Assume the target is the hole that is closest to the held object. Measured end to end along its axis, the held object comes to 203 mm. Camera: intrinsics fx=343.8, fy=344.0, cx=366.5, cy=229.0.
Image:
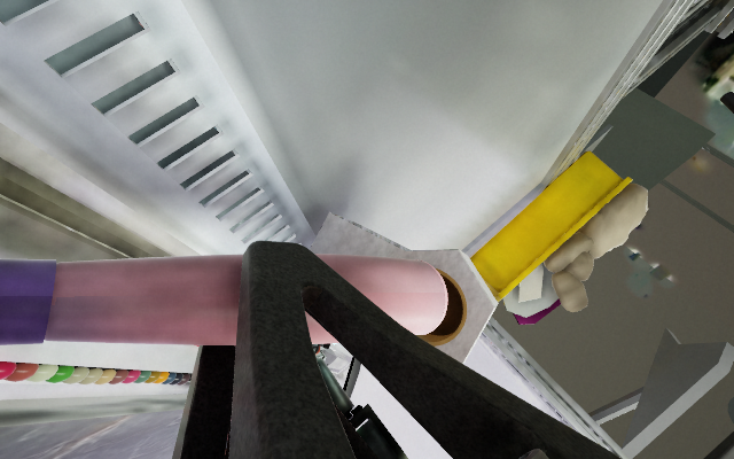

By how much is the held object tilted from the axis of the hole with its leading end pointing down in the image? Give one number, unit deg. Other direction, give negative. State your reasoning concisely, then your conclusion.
Leading end at (418,294)
50 mm back along its center line: (312,304)
If it were straight, that would be at (370,299)
The difference has a component of 6.8 px down in the image
At about 3.89 px/mm, that's 6.8 / 3.89 = 1.7 mm
Its rear end leans asin(1.7 / 50) = 2° that way, so its leading end points up in the image
Answer: -2

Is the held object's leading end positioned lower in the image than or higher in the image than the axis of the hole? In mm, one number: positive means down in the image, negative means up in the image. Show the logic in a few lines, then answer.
Leading end at (418,294), hole at (427,305)
Gap along the axis ≈ 13.2 mm
Pushed straight in, it lands at (426,294)
Its miss has a component of 11.2 px up in the image
Scale that way ≈ 2.46 px/mm
Offset = 11.2 / 2.46 = 4.6 mm
Answer: -4.6

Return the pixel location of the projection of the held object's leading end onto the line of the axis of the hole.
(419,307)
